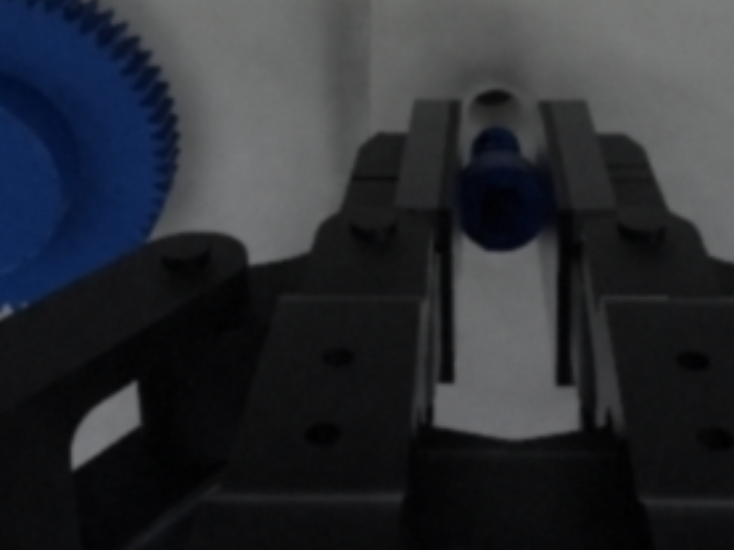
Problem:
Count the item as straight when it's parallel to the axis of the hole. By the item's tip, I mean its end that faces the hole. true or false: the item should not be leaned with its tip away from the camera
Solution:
true
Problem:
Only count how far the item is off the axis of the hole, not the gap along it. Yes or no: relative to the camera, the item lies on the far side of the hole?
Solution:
Yes
